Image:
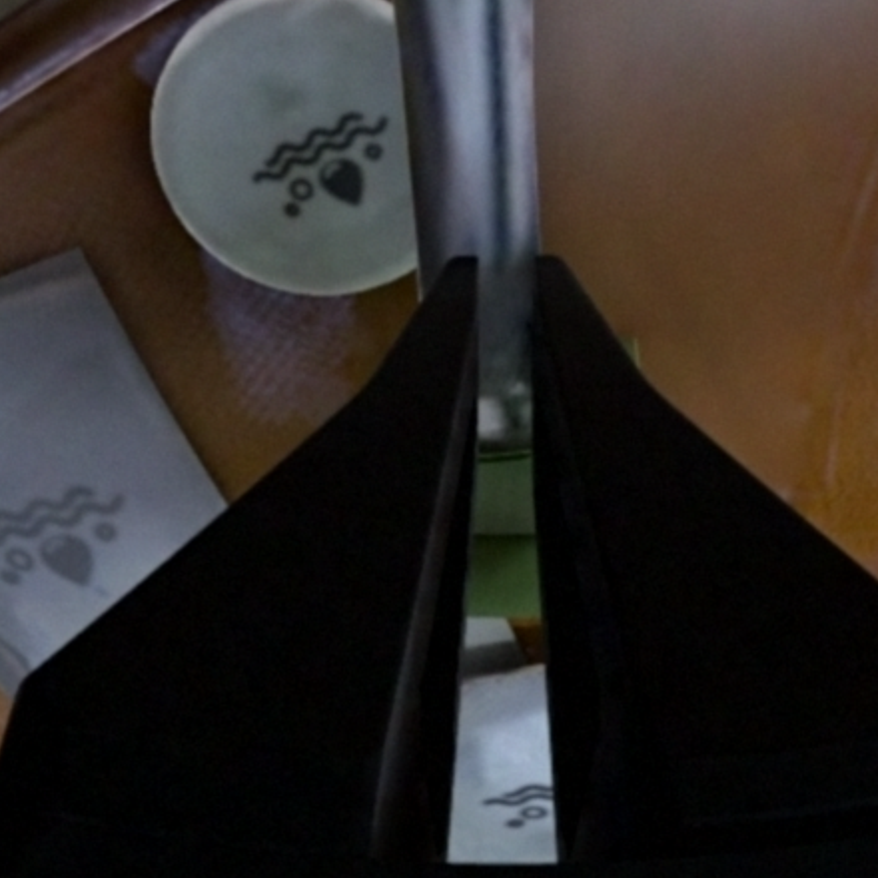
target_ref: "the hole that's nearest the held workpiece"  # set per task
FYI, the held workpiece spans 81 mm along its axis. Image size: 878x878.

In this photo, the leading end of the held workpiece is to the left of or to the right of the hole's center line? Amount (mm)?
right, 0.4 mm
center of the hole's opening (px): x=489, y=449
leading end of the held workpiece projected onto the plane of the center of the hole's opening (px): x=493, y=460
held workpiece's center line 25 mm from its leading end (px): x=482, y=286
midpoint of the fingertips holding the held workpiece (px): x=505, y=295
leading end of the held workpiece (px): x=493, y=459
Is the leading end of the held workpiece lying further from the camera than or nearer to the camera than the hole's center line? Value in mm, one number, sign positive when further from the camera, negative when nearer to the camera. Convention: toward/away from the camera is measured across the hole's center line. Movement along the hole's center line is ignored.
-2.1
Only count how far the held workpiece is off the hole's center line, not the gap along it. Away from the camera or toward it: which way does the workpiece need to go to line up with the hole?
away
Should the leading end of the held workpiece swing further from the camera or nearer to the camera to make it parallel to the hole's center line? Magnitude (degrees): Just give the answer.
further, 0.3 degrees
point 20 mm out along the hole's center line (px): x=481, y=316
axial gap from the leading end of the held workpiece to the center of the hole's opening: 0.2 mm
